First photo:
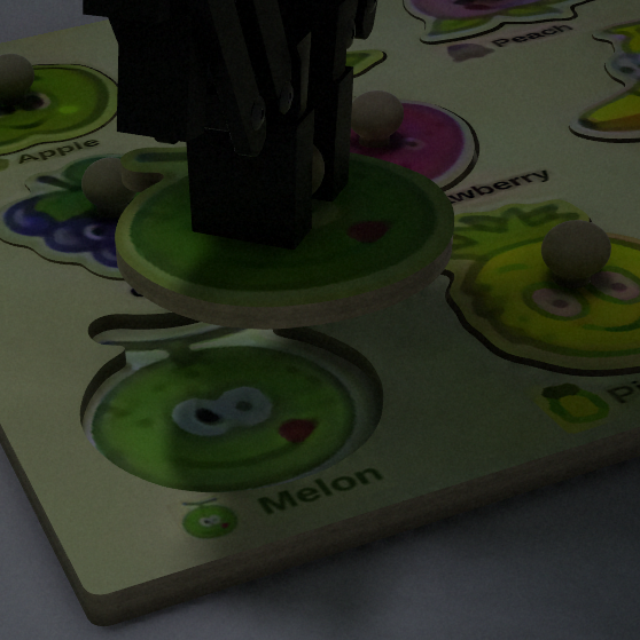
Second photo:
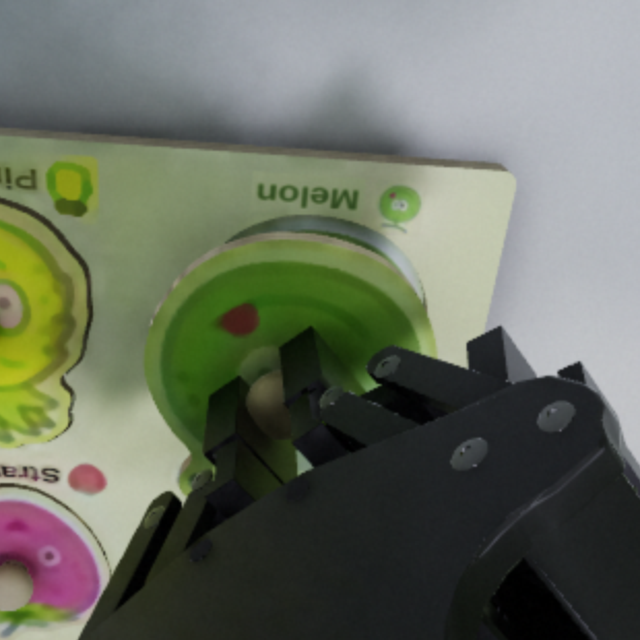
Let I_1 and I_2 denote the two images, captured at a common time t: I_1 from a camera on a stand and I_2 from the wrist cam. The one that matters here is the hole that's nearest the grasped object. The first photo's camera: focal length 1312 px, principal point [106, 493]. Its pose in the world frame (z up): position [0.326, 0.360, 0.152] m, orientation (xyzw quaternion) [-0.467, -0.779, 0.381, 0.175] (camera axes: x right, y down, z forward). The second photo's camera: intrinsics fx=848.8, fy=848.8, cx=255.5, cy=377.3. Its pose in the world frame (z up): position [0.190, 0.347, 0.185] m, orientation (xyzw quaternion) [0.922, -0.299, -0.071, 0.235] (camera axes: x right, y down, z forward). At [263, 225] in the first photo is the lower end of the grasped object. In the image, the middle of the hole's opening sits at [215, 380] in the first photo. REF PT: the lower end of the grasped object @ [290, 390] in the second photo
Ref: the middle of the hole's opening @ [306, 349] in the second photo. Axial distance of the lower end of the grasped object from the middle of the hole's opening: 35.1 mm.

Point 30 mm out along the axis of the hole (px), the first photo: [210, 239]
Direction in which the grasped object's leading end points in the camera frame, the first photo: [0.08, 0.76, 0.64]
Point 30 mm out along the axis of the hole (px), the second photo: [315, 415]
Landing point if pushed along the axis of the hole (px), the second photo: [283, 315]
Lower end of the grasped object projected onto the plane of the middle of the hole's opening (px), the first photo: [264, 395]
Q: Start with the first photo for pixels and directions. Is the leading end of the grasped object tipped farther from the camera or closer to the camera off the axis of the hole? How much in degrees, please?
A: 1° closer
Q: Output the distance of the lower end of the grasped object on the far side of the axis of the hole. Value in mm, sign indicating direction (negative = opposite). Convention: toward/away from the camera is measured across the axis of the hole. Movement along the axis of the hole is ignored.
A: -5.2
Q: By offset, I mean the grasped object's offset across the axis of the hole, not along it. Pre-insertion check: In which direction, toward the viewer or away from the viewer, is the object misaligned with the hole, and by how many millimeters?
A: Toward the viewer, 5.2 mm
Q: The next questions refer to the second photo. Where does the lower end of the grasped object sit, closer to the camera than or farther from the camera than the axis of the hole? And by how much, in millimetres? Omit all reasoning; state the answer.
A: 9.4 mm closer
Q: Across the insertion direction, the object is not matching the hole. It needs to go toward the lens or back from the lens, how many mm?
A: Back from the lens, 9.4 mm.
